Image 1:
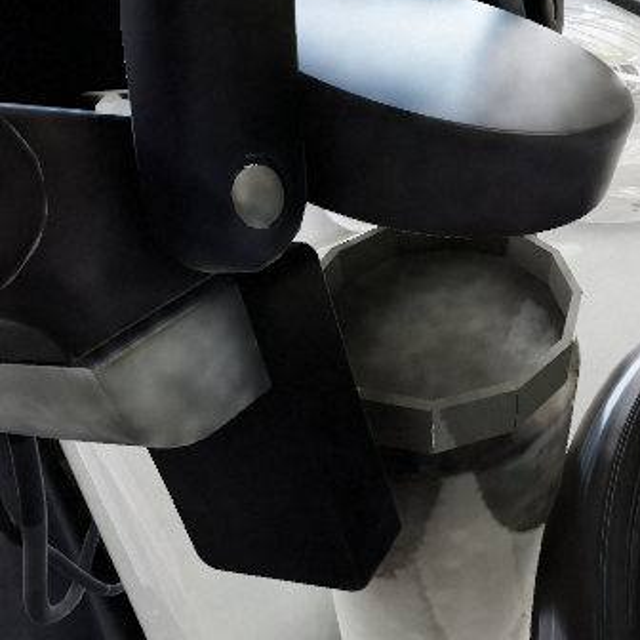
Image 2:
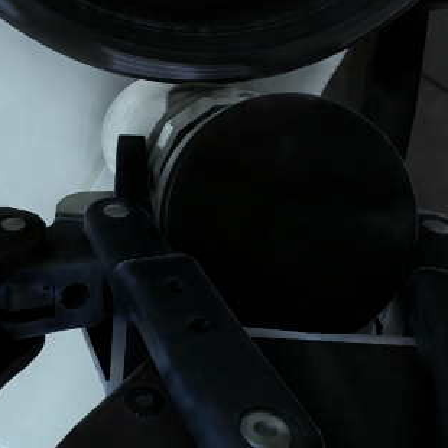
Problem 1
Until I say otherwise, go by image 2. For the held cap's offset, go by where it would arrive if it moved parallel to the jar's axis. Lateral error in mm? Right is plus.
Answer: -1.3 mm
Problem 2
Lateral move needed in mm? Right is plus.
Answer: 1.3 mm
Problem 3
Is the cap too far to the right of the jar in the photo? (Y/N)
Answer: N
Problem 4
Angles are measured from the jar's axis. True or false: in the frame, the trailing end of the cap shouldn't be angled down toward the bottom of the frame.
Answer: False
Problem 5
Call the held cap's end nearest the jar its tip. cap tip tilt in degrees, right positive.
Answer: 5
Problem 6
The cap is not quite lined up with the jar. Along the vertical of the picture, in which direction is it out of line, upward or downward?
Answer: Downward
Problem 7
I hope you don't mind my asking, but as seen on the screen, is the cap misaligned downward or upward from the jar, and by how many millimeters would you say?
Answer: Downward, 1.9 mm
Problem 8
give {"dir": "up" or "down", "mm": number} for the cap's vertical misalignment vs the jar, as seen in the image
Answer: {"dir": "down", "mm": 1.9}
